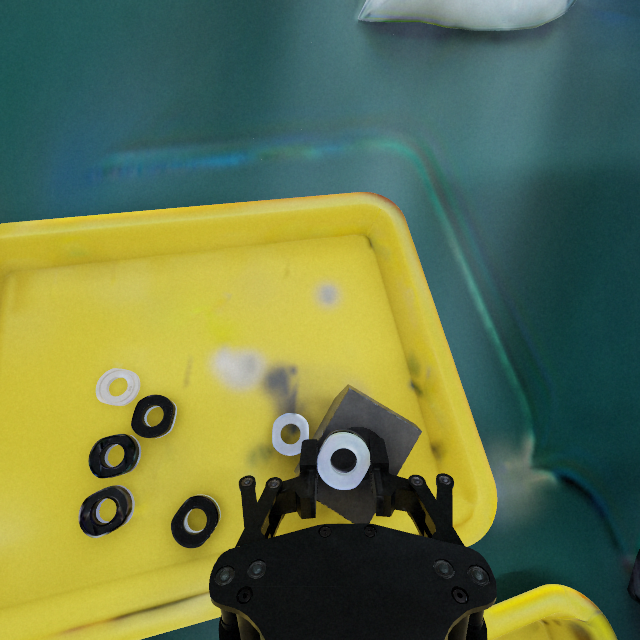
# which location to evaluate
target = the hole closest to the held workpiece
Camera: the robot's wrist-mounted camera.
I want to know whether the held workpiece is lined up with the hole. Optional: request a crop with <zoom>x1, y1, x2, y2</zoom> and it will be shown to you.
<zoom>260, 380, 420, 540</zoom>
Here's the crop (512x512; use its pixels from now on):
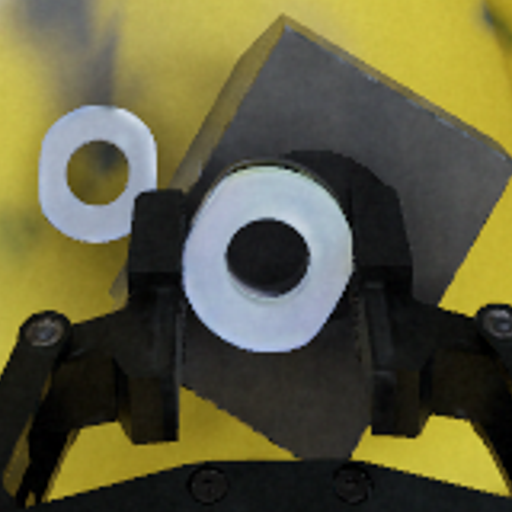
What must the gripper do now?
Shift the held workpiece 7.8 mm to the right and 2.5 mm further from the camera. Then guide it straight in.
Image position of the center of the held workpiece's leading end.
[266, 240]
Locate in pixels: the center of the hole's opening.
[314, 243]
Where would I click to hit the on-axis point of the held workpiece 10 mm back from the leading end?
[267, 263]
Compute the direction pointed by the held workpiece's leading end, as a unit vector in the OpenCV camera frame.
[0.04, 0.05, 1.00]
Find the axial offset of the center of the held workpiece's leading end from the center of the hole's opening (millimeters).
4.1
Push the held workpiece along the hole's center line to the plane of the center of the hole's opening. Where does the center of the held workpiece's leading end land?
[265, 232]
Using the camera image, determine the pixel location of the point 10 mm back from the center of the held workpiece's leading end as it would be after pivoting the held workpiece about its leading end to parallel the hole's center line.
[267, 262]
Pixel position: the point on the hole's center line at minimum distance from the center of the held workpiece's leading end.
[315, 251]
